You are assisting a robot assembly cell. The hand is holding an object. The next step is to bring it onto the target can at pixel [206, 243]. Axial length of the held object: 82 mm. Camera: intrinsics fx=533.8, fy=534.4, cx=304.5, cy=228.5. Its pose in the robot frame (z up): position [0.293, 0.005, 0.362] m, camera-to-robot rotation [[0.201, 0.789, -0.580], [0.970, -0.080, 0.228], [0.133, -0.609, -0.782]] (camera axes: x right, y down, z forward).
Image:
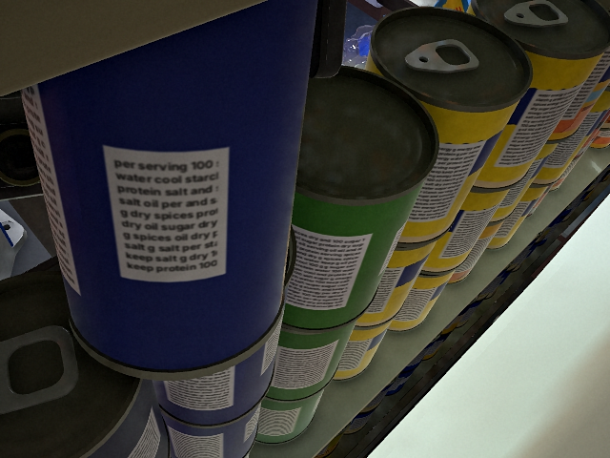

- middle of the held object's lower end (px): (180, 293)
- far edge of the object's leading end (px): (178, 228)
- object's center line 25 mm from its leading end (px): (177, 214)
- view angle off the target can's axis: 36 deg
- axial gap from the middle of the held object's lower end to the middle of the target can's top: 7 mm
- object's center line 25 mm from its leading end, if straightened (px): (174, 233)
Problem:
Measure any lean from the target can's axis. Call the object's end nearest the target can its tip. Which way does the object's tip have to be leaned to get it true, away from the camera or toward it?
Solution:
Away
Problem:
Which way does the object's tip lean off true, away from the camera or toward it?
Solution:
Toward
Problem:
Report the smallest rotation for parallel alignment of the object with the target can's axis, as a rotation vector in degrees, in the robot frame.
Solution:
[2, 14, 0]
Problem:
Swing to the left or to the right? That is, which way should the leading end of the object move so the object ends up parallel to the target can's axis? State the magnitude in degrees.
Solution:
1 deg right
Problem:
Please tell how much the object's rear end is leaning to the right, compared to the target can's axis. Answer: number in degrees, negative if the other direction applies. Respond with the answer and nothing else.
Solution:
1
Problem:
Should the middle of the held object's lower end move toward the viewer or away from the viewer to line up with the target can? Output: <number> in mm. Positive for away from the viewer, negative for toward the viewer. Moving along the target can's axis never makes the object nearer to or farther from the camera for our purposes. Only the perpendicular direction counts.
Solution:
20
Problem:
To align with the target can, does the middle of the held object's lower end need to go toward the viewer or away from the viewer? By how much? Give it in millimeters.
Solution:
20 mm away
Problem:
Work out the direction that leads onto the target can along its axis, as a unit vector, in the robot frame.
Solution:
[0.00, 0.00, -1.00]
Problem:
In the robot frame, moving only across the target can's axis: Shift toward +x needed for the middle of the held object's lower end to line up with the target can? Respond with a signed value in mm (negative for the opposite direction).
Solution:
-20
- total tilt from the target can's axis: 14 deg
